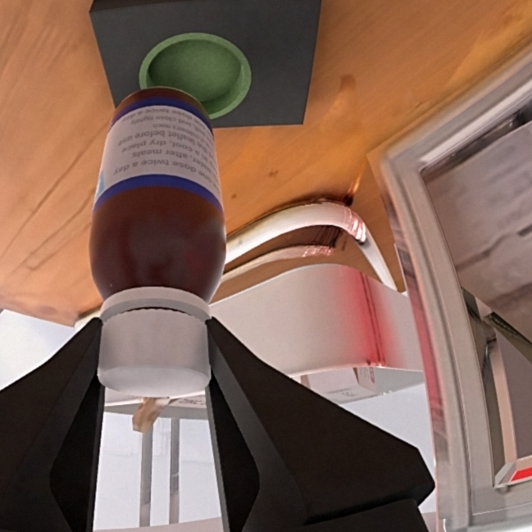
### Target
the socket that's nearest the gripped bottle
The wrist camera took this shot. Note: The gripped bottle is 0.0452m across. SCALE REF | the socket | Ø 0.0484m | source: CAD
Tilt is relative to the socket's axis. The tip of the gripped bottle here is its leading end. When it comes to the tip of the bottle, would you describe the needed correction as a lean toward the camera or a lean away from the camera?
Toward

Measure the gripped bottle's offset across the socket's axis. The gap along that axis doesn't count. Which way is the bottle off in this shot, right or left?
It's off to the left.

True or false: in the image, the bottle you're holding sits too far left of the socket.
True

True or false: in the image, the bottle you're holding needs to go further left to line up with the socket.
False

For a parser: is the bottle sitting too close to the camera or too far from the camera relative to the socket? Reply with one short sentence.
It is too far from the camera.

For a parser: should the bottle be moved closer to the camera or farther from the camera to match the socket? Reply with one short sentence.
It should be moved closer to the camera.

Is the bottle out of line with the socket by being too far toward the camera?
No
